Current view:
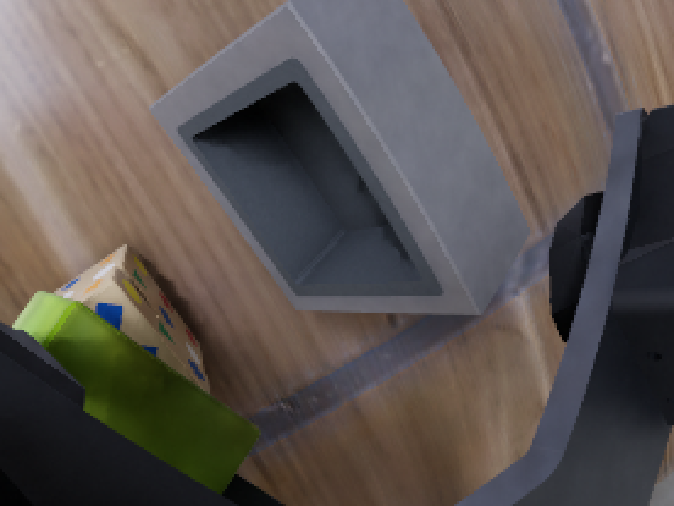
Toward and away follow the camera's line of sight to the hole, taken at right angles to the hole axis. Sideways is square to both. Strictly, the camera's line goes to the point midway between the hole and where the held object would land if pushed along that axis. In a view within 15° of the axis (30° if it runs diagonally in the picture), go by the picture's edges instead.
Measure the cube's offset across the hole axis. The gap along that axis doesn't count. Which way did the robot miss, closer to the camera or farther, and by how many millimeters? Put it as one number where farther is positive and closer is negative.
+14.9 mm
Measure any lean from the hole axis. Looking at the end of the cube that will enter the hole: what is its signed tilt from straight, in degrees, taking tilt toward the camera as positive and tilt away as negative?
7.4°
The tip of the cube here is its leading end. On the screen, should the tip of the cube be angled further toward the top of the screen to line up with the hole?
No
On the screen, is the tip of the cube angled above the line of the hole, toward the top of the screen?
Yes
